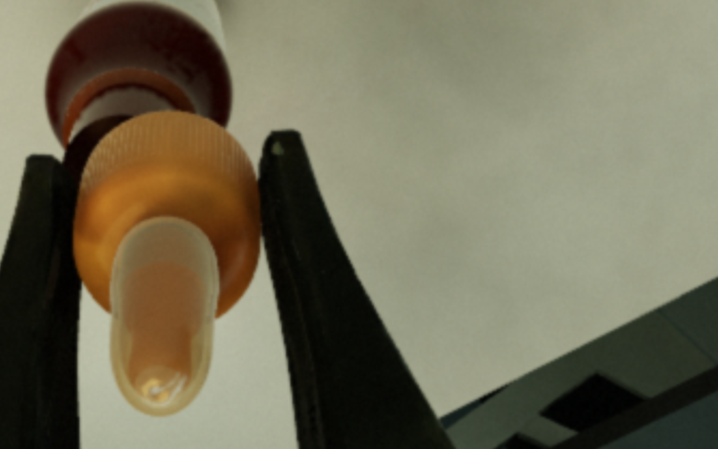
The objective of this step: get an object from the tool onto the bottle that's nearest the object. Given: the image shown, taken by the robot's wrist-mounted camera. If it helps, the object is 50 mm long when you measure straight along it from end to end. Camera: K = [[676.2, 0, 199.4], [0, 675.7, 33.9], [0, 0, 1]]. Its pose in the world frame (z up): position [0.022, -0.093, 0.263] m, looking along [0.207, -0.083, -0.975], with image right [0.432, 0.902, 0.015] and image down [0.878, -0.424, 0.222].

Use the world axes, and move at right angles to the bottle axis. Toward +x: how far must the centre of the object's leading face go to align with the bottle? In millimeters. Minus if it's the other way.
-4

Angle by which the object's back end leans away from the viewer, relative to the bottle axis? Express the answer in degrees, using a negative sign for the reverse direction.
0.5

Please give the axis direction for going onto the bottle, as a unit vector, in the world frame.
[0.00, 0.00, -1.00]

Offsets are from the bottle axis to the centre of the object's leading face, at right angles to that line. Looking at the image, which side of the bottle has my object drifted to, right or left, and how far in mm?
Right, 9 mm

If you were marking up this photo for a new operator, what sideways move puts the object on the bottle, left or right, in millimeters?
Left, 9 mm

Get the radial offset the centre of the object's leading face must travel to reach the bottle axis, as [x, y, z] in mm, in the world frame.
[-4.4, -7.9, 0.0]

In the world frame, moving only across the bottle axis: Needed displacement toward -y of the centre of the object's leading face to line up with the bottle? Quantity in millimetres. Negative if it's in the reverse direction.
8

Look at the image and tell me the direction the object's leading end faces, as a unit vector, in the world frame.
[-0.01, 0.00, -1.00]
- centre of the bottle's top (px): (124, 174)
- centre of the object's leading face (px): (169, 192)
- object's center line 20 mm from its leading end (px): (166, 251)
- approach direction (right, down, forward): [-0.01, -0.22, 0.97]
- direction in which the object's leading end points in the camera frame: [-0.02, -0.23, 0.97]

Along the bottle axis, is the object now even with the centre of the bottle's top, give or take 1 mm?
no
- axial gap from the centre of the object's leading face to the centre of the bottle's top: 7 mm
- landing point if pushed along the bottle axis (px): (170, 176)
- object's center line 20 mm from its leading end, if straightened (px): (165, 250)
